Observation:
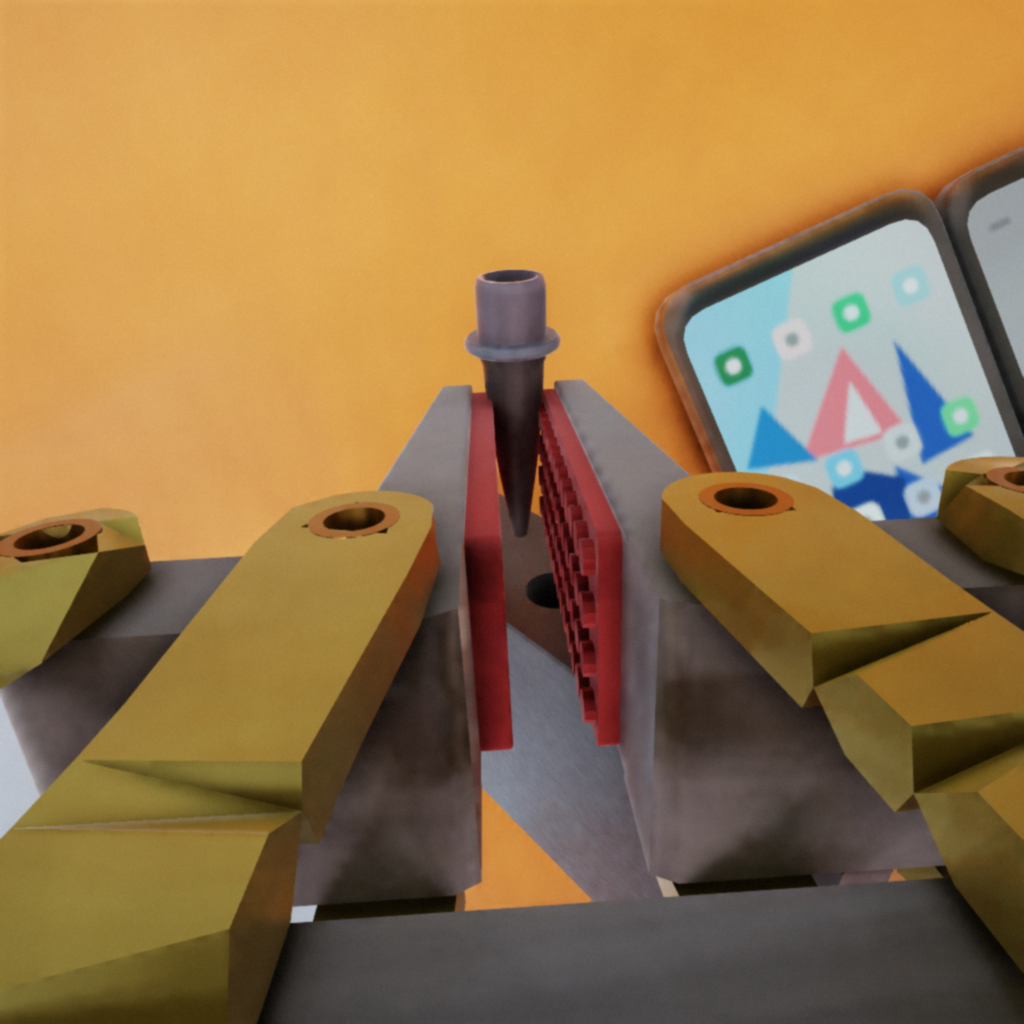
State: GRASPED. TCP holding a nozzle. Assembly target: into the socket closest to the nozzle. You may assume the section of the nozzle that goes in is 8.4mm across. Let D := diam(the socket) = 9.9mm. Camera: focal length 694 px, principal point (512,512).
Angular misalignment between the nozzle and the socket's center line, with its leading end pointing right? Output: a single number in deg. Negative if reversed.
1
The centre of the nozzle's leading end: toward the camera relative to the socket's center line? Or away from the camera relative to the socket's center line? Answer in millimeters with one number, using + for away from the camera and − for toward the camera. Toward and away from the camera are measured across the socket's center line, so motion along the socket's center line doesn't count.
4
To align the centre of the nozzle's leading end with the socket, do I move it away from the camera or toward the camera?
Toward
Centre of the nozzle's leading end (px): (520,534)
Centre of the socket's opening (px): (554,589)
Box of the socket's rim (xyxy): [525, 572, 584, 608]
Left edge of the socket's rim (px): (525,590)
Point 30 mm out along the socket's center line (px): (555,424)
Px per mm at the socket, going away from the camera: 3.6
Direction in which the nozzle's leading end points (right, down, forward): [0.04, 0.86, 0.51]
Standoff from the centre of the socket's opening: 9 mm
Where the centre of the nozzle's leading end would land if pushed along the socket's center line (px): (521,577)
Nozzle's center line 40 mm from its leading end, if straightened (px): (514,288)
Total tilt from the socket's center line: 1°
